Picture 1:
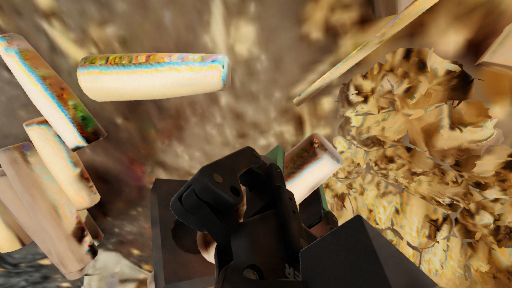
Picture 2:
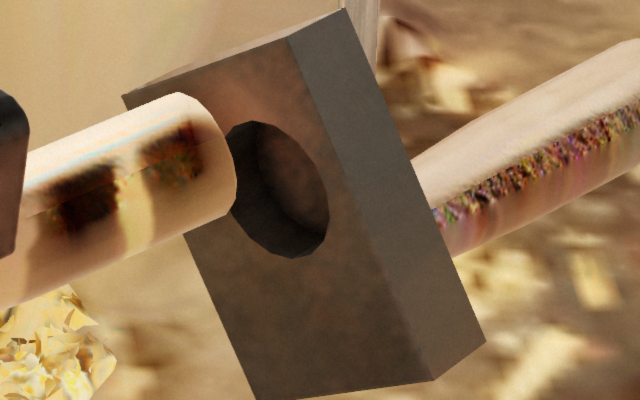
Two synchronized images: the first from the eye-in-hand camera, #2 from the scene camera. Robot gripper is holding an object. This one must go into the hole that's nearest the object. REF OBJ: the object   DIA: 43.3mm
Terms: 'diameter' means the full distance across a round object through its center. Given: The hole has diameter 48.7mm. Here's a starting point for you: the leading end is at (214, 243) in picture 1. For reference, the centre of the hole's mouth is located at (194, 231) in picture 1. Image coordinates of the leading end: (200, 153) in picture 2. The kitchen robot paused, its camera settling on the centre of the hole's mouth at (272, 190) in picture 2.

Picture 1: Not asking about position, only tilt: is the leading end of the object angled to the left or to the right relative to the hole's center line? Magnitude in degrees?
Left, 11.2°
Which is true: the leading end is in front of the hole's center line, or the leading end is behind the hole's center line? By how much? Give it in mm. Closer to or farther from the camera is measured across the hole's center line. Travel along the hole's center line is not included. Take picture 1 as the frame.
In front, 6 mm
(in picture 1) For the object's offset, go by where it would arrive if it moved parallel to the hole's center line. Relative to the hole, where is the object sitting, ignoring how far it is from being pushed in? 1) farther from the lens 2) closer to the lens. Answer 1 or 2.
2
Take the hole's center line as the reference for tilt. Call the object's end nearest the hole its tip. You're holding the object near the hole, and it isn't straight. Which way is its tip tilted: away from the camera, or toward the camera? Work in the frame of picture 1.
toward
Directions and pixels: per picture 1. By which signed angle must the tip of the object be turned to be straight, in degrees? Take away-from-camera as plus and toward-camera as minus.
+7.0°
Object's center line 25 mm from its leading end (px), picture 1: (229, 230)
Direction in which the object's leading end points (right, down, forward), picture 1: [-0.66, 0.66, 0.35]
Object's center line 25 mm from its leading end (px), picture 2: (136, 180)
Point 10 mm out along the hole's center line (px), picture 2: (252, 202)
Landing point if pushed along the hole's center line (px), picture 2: (222, 140)
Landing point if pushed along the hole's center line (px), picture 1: (210, 249)
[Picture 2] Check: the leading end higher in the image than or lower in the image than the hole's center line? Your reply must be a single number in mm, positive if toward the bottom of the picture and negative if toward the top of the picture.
-22
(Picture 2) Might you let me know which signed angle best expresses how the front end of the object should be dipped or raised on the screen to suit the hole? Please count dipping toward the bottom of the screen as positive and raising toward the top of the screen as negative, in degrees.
-4.5°
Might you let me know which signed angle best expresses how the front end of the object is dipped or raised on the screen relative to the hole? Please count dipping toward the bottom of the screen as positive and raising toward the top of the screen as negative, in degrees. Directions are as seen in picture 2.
+4.5°
